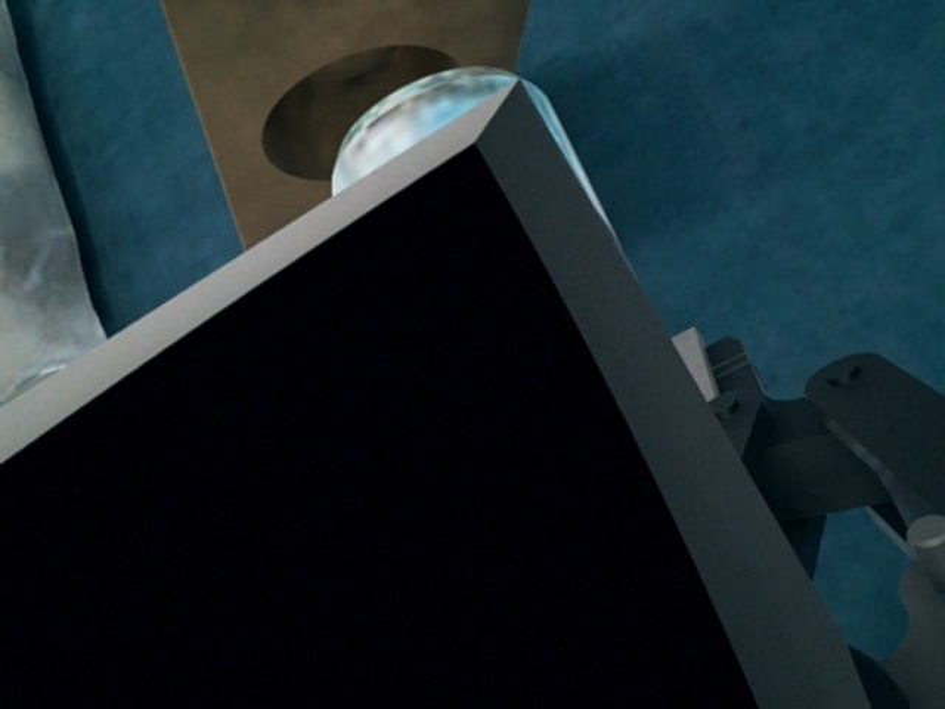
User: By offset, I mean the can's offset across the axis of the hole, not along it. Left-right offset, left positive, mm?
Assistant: -13.8 mm
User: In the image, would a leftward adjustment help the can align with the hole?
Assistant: Yes
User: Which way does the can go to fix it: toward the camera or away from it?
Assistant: Away from the camera, 15.8 mm.
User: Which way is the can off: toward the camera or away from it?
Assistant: Toward the camera, 15.8 mm.
